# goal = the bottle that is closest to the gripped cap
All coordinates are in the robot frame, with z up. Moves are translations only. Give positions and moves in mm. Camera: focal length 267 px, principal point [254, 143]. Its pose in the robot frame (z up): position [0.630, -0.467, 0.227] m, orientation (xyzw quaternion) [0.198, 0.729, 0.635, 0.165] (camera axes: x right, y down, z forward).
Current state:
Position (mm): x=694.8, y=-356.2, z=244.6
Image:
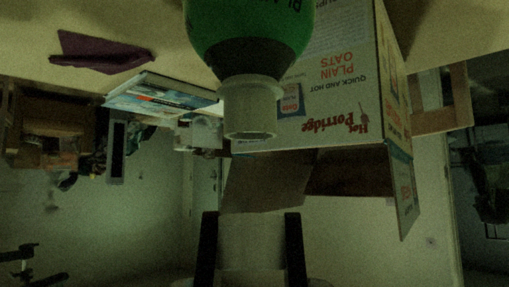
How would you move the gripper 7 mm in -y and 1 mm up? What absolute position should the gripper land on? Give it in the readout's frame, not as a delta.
x=694.8, y=-363.2, z=245.6
